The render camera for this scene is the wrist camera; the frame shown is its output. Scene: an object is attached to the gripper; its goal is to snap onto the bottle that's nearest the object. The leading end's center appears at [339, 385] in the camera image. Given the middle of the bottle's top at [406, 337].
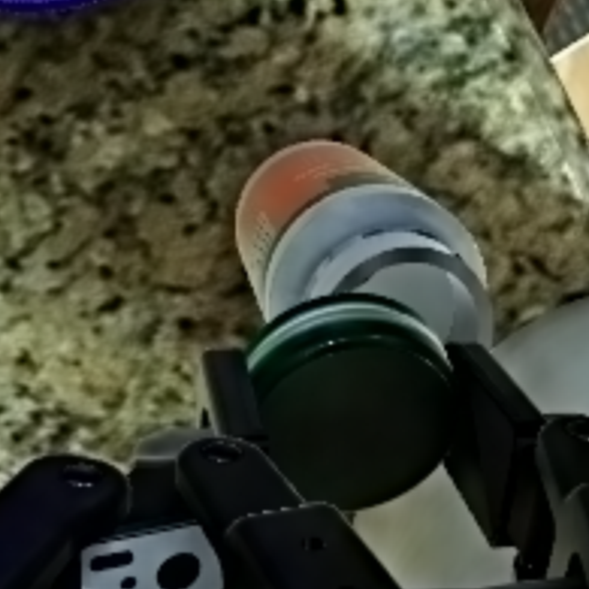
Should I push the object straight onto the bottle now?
Not yet. Tilt the object's rear end 14° up in the image, pivoting on its leading end. Shift the object 17.2 mm right and 2.7 mm up in the image. Then slide it straight on.
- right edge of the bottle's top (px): [493, 336]
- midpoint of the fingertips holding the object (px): [338, 391]
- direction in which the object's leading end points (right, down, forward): [0.02, -0.46, 0.89]
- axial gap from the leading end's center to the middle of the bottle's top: 17.6 mm
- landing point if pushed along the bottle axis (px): [322, 351]
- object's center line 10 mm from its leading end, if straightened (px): [350, 407]
